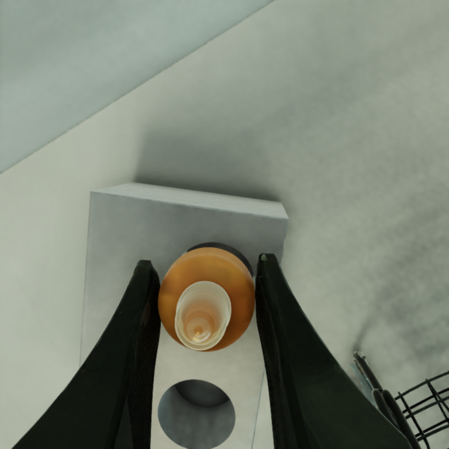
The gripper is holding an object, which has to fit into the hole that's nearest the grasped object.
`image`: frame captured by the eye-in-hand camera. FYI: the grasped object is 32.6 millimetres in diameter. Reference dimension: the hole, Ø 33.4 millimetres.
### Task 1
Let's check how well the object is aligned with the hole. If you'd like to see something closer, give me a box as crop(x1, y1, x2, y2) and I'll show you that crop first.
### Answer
crop(120, 179, 390, 449)
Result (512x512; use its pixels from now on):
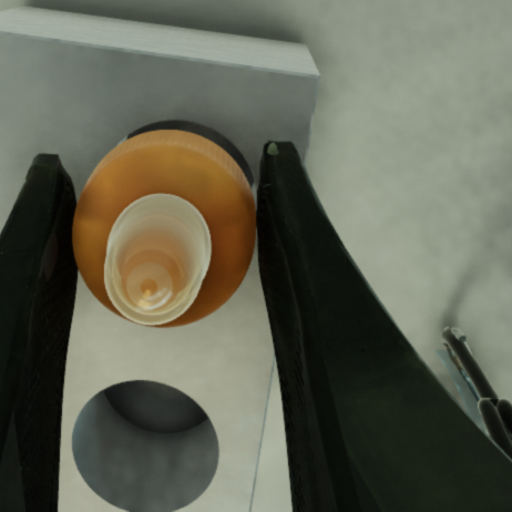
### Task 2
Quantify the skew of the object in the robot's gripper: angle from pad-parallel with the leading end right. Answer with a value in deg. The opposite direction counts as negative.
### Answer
2
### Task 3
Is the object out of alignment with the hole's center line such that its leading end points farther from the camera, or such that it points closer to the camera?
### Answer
farther
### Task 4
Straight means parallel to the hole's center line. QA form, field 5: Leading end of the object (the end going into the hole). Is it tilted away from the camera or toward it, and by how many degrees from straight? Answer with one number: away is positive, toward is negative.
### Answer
13°
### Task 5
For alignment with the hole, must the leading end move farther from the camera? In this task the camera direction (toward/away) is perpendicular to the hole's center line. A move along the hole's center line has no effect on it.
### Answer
yes
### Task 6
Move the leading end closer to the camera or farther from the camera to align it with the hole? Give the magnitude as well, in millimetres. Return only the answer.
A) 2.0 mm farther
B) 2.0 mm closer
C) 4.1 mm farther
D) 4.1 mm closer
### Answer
A
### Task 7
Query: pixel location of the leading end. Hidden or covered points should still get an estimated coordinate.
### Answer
(168, 216)
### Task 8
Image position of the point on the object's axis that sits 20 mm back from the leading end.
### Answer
(160, 233)
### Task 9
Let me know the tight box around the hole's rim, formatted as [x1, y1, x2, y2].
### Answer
[98, 120, 256, 272]
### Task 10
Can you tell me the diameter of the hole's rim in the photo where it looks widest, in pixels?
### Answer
159
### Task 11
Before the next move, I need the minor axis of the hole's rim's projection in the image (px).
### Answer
150
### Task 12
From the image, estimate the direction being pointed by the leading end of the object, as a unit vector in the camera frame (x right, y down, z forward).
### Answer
[0.02, 0.04, 1.00]
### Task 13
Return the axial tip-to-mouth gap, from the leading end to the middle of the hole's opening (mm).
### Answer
17.0
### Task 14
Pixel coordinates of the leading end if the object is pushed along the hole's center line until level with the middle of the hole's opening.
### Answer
(178, 188)
